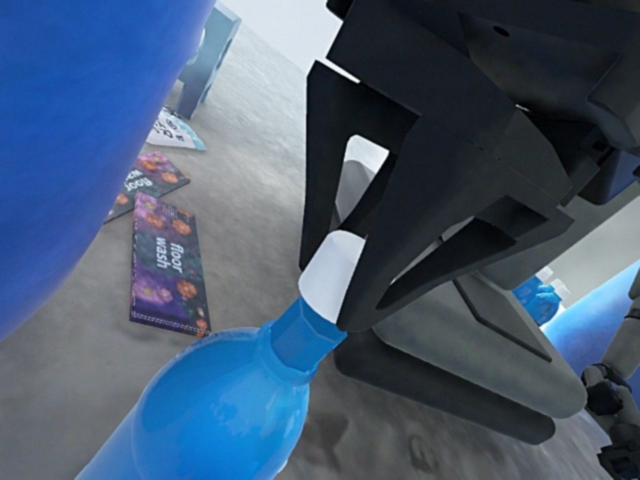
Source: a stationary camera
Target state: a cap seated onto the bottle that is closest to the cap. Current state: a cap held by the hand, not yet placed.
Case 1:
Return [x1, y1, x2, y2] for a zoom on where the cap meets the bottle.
[250, 260, 380, 390]
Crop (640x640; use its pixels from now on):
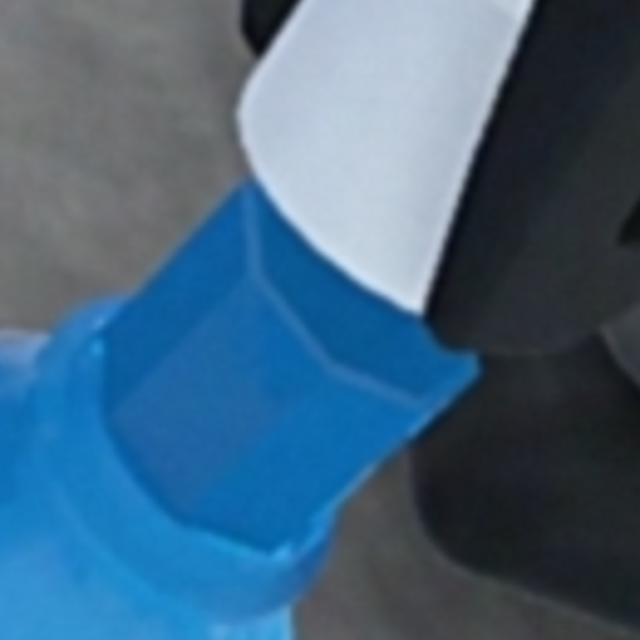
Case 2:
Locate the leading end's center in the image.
(401, 188)
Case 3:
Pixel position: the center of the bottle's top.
(361, 279)
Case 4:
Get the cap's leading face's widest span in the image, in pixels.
377
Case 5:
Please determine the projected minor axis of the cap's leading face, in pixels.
182
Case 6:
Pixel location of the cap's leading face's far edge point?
(462, 131)
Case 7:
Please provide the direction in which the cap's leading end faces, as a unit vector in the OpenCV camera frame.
[-0.50, 0.78, 0.38]
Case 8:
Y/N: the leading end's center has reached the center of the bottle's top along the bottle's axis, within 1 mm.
No
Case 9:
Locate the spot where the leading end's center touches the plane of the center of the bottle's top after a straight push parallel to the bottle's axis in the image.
(351, 238)
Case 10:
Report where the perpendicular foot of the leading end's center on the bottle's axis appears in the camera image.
(413, 228)
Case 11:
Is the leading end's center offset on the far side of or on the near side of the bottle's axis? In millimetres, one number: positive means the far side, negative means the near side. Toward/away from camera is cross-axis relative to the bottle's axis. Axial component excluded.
3
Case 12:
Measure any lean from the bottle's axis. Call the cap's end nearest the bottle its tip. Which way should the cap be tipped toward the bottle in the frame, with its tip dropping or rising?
rising
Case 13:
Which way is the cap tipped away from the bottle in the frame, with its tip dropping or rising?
dropping
